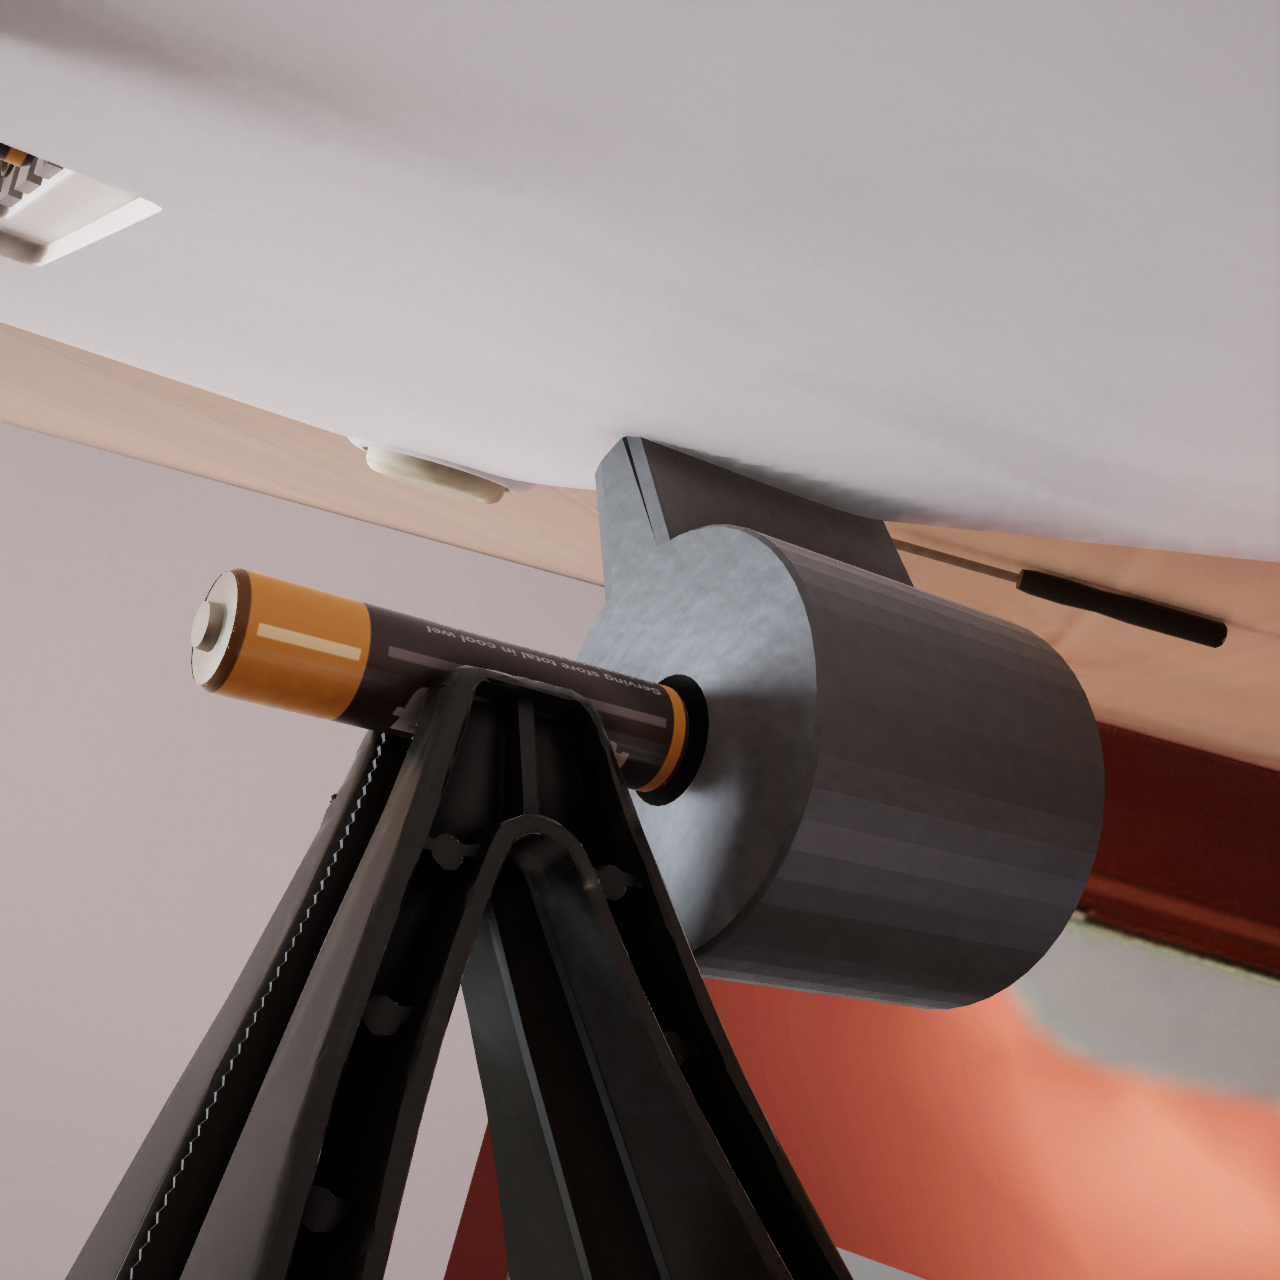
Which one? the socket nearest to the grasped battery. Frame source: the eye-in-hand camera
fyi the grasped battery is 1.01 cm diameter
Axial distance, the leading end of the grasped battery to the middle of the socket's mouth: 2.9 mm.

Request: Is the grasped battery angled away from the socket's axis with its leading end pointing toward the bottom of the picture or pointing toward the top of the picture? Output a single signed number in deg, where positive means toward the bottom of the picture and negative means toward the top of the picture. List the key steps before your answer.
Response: Leading end at (660, 740)
30 mm back along its center line: (371, 667)
If it were straight, that would be at (372, 669)
The difference has a component of 2.0 px toward the top of the picture
At about 12.02 px/mm, that's 2.0 / 12.02 = 0.2 mm
Its rear end leans asin(0.2 / 30) = 0° that way
=> 0
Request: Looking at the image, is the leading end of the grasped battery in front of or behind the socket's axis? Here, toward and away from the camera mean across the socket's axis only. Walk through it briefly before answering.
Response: Leading end at (660, 740), socket at (667, 739)
Gap along the axis ≈ 2.9 mm
Pushed straight in, it lands at (685, 746)
Its miss has a component of 19.2 px toward the viewer
Scale that way ≈ 5.99 px/mm
Offset = 19.2 / 5.99 = 3.2 mm
=> in front
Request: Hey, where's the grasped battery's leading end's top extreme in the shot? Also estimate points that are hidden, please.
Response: (673, 687)
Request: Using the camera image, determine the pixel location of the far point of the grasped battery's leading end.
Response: (631, 733)
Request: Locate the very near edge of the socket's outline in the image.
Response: (705, 749)
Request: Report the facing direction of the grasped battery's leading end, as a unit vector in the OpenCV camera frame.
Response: [0.81, 0.24, 0.54]
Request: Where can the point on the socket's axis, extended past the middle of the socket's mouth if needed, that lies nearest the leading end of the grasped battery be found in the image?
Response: (642, 733)
